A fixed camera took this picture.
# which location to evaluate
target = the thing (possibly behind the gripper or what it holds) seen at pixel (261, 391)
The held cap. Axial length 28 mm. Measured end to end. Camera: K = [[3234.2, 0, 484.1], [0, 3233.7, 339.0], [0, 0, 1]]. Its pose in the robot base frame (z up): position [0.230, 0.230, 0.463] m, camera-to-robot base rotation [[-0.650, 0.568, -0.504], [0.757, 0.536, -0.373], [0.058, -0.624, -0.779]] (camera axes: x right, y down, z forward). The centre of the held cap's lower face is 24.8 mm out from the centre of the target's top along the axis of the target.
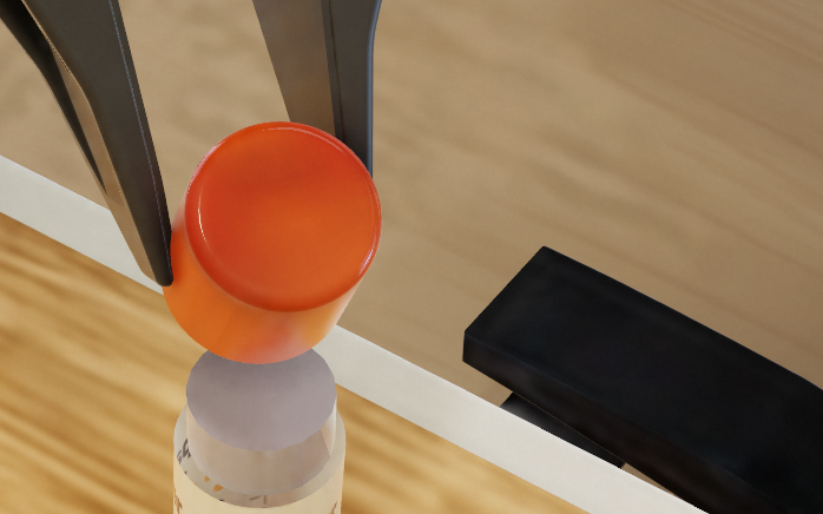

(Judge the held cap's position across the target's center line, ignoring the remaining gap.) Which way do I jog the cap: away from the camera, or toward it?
toward
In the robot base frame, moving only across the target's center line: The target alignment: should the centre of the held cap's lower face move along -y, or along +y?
+y
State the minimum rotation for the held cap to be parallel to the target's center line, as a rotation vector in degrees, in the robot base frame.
[21, -12, 0]
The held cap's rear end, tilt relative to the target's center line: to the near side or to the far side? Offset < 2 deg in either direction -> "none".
near side
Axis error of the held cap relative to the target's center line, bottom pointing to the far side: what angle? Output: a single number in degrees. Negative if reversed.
23
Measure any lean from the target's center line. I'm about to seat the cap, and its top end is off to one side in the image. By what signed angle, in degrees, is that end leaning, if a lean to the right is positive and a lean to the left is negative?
7°
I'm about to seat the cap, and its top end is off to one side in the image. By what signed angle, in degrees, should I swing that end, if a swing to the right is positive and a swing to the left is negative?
-7°
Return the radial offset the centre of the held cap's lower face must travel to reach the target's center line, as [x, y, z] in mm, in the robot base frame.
[0.8, 2.0, 0.0]
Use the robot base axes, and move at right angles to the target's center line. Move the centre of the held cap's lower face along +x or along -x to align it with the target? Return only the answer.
+x
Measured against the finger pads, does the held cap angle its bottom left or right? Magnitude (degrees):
right, 1 deg
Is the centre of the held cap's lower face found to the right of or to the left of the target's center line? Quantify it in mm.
left, 0.9 mm
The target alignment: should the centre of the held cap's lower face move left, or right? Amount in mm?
right, 0.9 mm
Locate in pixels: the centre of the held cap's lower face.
(255, 271)
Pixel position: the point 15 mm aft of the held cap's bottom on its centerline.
(269, 240)
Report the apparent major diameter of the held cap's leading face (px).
192 px
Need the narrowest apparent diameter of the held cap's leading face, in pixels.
181 px
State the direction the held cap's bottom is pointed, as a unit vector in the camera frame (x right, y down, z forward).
[-0.19, 0.26, 0.95]
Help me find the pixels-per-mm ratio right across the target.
6.9
